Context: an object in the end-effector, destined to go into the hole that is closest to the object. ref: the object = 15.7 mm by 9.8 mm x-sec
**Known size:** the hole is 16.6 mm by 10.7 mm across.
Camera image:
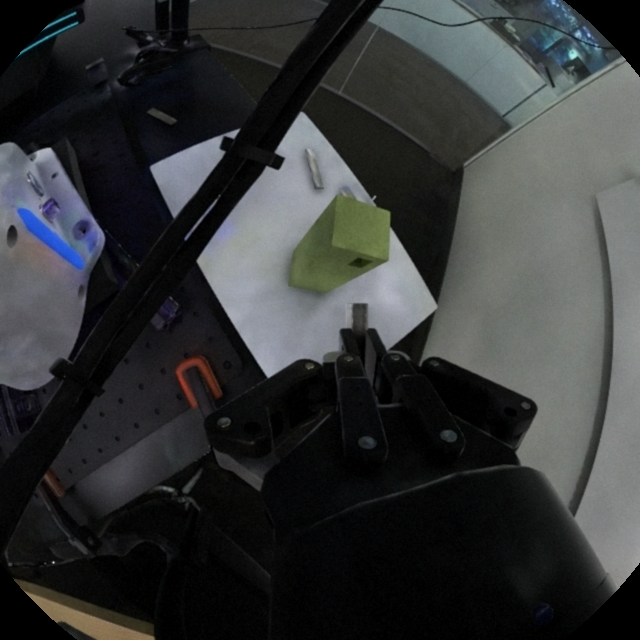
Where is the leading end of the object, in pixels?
(356, 303)
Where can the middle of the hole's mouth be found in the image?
(359, 263)
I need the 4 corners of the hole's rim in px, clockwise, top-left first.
(346, 264), (358, 257), (373, 261), (361, 268)
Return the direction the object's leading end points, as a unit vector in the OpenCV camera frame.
[0.01, -1.00, -0.02]
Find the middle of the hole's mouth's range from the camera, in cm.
17.9 cm
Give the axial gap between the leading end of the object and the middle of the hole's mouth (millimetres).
26.5 mm
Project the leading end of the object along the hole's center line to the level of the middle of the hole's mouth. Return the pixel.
(359, 263)
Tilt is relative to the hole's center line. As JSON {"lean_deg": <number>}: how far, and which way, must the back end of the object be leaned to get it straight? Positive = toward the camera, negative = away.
{"lean_deg": 10}
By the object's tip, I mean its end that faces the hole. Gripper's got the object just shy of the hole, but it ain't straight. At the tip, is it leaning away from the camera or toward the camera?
Toward
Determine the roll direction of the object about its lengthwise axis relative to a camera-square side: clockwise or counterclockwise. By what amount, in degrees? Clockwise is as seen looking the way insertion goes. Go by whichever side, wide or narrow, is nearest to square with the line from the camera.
Clockwise, 17°
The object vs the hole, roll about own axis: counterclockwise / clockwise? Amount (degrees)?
Counterclockwise, 9°
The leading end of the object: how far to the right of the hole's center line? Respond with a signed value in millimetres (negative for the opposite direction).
0.0
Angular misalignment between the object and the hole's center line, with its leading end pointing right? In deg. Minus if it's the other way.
-5
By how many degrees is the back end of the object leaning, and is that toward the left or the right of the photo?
5°, toward the right.
